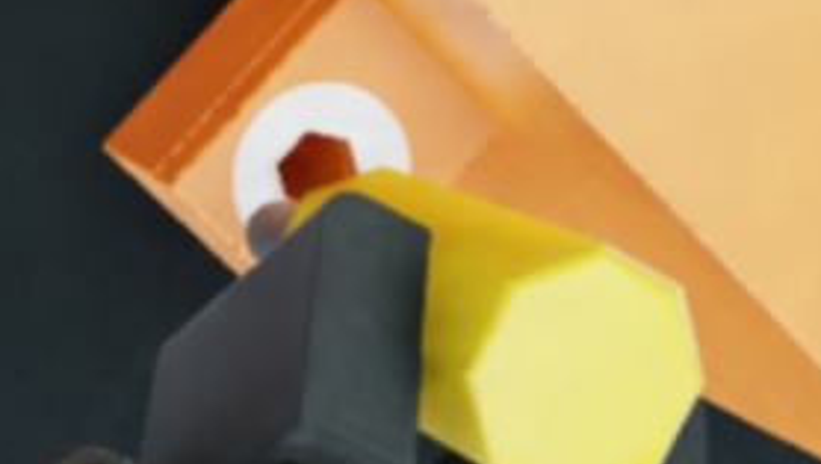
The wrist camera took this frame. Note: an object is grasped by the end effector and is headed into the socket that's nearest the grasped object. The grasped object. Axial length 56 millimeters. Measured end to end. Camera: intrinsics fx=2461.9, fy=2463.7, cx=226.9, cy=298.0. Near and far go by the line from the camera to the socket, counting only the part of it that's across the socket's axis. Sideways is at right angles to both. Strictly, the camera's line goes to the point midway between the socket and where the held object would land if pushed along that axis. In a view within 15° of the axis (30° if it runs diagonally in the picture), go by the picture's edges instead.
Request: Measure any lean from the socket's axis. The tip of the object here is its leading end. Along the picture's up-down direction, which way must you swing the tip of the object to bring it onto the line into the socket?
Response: Upward

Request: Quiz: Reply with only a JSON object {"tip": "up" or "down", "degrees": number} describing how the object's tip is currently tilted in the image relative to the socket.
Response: {"tip": "down", "degrees": 2}

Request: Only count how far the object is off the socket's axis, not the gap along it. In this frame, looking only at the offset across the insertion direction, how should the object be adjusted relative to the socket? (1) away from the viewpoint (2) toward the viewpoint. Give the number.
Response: 1

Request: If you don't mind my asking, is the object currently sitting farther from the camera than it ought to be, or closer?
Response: closer

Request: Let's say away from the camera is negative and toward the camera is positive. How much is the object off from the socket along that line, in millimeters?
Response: +5.5 mm

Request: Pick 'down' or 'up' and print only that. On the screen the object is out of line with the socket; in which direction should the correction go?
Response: up
